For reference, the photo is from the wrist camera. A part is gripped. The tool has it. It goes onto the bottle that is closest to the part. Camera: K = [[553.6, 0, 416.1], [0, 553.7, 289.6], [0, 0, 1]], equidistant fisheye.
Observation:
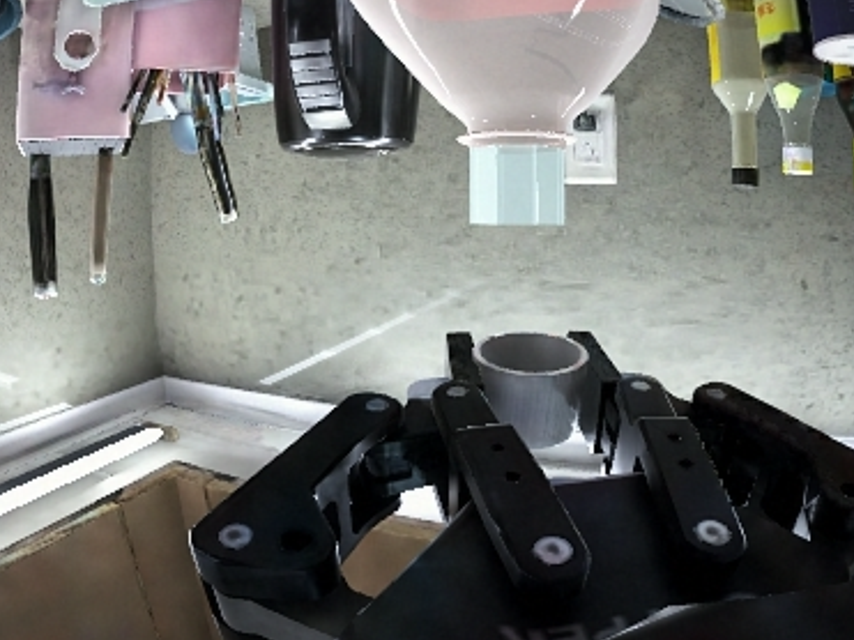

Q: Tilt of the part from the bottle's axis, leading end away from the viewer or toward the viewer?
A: toward

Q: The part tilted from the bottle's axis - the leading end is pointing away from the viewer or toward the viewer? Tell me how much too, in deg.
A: 9 degrees toward

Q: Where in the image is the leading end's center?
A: [530, 350]

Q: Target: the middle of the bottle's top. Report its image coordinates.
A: [517, 223]

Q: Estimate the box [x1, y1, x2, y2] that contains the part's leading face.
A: [472, 329, 588, 375]

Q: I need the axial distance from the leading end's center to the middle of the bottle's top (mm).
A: 34

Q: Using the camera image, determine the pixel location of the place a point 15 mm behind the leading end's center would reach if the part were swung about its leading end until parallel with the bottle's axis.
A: [528, 402]

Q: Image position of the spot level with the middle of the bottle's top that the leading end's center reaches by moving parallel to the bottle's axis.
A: [533, 224]
